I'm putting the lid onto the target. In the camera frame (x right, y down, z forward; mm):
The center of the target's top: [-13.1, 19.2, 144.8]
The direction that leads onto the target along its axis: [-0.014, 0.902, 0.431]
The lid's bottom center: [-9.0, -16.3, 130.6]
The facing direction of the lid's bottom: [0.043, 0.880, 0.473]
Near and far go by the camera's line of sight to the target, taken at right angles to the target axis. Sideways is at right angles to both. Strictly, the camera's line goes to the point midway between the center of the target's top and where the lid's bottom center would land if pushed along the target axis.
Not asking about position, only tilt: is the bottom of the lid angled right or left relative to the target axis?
right

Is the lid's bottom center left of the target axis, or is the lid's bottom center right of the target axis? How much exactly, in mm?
right, 3.7 mm

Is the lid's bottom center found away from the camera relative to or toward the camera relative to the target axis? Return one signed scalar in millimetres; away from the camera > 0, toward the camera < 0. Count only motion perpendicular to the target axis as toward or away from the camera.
2.2

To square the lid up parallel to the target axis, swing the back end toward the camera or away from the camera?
away
